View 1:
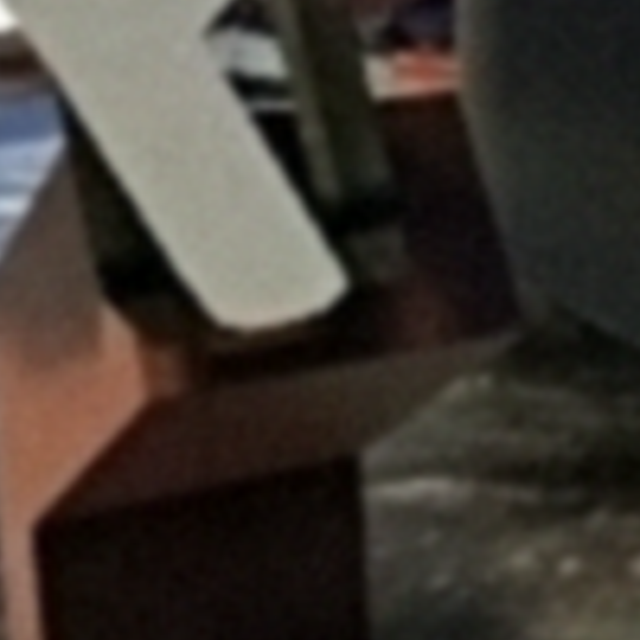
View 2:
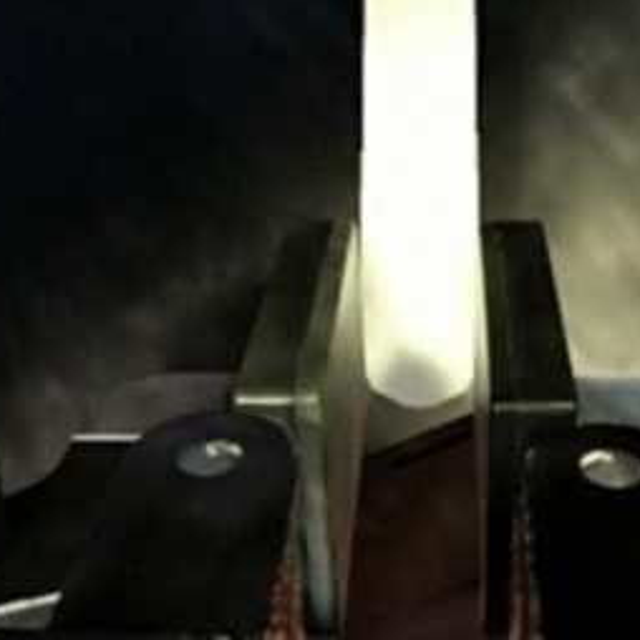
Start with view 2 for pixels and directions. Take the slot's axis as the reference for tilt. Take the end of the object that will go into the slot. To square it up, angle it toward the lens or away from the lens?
Toward the lens
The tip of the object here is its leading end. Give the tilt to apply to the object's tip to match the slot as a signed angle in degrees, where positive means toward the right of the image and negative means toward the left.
+22°
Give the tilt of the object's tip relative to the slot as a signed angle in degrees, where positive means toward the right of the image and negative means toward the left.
-22°
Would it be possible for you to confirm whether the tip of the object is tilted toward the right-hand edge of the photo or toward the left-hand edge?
It is tilted toward the left-hand edge.
